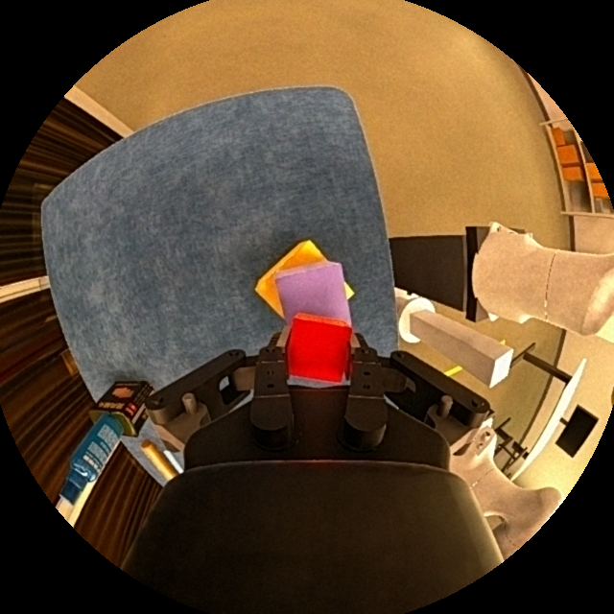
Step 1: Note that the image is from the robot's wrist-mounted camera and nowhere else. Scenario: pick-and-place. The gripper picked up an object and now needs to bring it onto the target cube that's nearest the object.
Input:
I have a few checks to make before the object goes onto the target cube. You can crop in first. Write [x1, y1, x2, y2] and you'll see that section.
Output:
[180, 220, 430, 470]
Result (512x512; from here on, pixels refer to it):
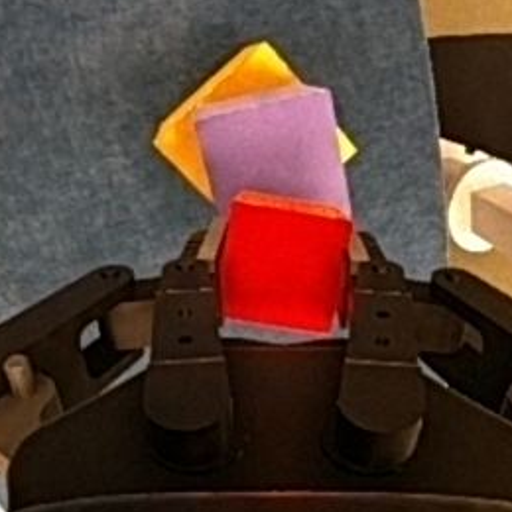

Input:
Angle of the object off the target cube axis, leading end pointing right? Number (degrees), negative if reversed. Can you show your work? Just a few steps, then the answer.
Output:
Leading end at [282, 246]
30 mm back along its center line: [282, 266]
If it were straight, that would be at [302, 284]
The difference has a component of 19.4 px left
At about 3.31 px/mm, that's 19.4 / 3.31 = 5.9 mm
Its tail end leans asin(5.9 / 30) = 11° that way, so its leading end points right
So: 11

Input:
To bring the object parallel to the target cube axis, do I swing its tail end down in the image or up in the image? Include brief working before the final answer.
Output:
Leading end at [282, 246]
30 mm back along its center line: [282, 266]
If it were straight, that would be at [302, 284]
The difference has a component of 17.7 px up in the image
At about 2.99 px/mm, that's 17.7 / 2.99 = 5.9 mm
Its tail end leans asin(5.9 / 30) = 11° that way, so its leading end points down in the image
So: Down

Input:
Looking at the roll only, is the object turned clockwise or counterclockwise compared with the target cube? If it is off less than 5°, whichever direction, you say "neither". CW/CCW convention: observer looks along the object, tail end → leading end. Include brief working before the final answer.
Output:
Across its leading end, its midline runs from [234, 238] to [329, 254]
Matched to the target cube, that would run from [235, 256] to [329, 235]
So it's rolled about 22° clockwise
So: Clockwise

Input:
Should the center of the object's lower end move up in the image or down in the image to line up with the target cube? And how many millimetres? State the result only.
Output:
Up, 25.3 mm

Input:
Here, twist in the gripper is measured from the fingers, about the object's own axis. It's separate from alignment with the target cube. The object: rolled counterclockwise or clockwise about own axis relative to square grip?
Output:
Clockwise
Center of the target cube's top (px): [277, 171]
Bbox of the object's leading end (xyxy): [227, 190, 338, 299]
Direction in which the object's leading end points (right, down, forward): [0.05, -0.05, 1.00]
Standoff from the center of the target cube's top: 9.9 mm
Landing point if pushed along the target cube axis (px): [277, 236]
